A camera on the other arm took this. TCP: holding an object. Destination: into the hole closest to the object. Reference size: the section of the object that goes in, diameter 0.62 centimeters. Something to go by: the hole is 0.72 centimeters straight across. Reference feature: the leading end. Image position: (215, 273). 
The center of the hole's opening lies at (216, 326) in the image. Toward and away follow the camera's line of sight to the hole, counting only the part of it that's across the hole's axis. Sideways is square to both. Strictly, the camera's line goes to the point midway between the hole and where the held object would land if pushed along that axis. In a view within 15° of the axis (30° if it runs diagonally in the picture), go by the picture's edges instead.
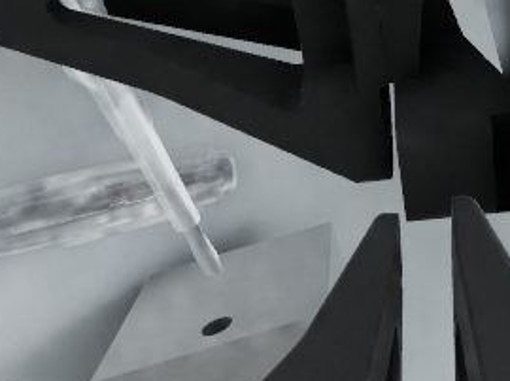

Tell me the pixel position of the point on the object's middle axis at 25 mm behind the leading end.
(172, 195)
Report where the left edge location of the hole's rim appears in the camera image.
(201, 333)
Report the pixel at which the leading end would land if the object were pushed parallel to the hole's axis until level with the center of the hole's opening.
(227, 310)
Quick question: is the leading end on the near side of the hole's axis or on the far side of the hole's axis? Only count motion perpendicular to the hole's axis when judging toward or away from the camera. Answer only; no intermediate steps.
far side
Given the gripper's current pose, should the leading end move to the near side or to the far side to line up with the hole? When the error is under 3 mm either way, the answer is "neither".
near side
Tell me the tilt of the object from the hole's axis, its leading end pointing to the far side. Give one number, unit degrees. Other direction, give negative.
18
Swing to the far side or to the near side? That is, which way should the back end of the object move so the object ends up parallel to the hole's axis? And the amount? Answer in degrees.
18° to the far side
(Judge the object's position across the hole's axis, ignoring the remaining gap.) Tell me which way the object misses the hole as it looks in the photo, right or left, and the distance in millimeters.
Right, 3.4 millimeters
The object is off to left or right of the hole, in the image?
Right
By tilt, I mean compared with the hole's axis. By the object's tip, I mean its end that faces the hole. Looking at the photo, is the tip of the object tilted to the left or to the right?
To the right.
